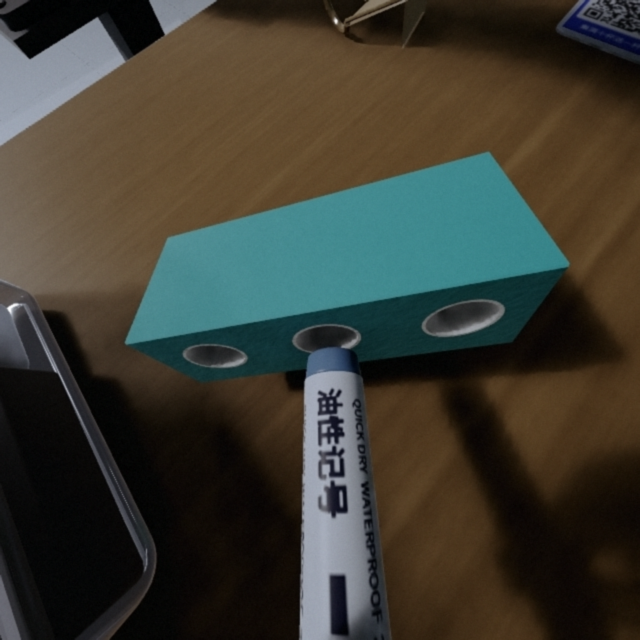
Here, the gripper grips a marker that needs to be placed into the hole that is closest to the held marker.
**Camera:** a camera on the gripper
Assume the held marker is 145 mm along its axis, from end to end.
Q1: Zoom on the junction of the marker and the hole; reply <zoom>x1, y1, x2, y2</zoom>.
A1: <zoom>190, 280, 530, 620</zoom>
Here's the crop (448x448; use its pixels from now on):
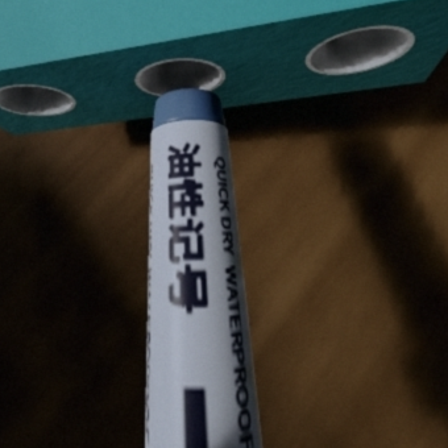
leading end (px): (187, 100)
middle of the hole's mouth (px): (179, 79)
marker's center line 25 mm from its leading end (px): (193, 215)
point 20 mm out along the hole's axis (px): (183, 166)
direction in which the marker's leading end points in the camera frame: [-0.02, -0.84, 0.54]
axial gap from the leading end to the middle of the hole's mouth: 4 mm
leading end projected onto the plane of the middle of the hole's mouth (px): (186, 86)
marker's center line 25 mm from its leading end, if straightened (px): (194, 215)
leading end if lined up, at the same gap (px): (180, 93)

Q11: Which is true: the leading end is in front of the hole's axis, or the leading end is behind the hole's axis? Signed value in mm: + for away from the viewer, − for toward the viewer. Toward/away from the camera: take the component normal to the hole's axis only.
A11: 4

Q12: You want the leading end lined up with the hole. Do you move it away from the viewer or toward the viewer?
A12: toward

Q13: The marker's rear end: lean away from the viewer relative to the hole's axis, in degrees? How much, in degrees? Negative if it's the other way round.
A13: -0.5

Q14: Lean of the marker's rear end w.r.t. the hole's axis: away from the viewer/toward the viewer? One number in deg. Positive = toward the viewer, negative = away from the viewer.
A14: 0.5
